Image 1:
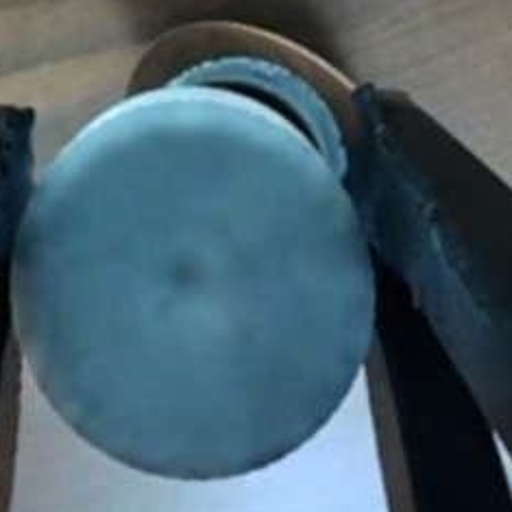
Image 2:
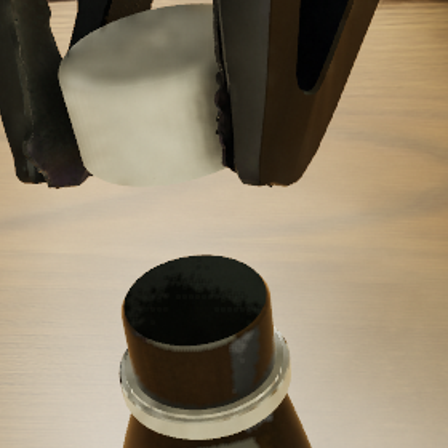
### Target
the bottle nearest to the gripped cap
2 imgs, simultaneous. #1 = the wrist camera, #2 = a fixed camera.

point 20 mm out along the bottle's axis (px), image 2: [180, 199]
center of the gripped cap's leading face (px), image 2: [179, 135]
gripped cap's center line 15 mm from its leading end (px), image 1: [189, 288]
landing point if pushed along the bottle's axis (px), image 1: [226, 198]
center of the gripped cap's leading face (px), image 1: [191, 247]
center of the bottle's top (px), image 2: [195, 298]
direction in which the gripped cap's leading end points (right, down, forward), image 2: [0.19, 0.83, 0.53]
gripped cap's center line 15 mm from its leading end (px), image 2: [156, 45]
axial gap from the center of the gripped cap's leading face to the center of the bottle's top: 30 mm
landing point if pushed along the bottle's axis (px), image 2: [201, 290]

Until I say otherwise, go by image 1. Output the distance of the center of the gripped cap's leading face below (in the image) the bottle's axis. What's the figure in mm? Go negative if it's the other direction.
2

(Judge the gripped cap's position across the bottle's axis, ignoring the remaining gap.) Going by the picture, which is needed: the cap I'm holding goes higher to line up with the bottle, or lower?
higher
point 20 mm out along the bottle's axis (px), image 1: [206, 206]
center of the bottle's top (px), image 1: [226, 180]

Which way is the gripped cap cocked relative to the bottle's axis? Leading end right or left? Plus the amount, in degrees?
left, 7 degrees
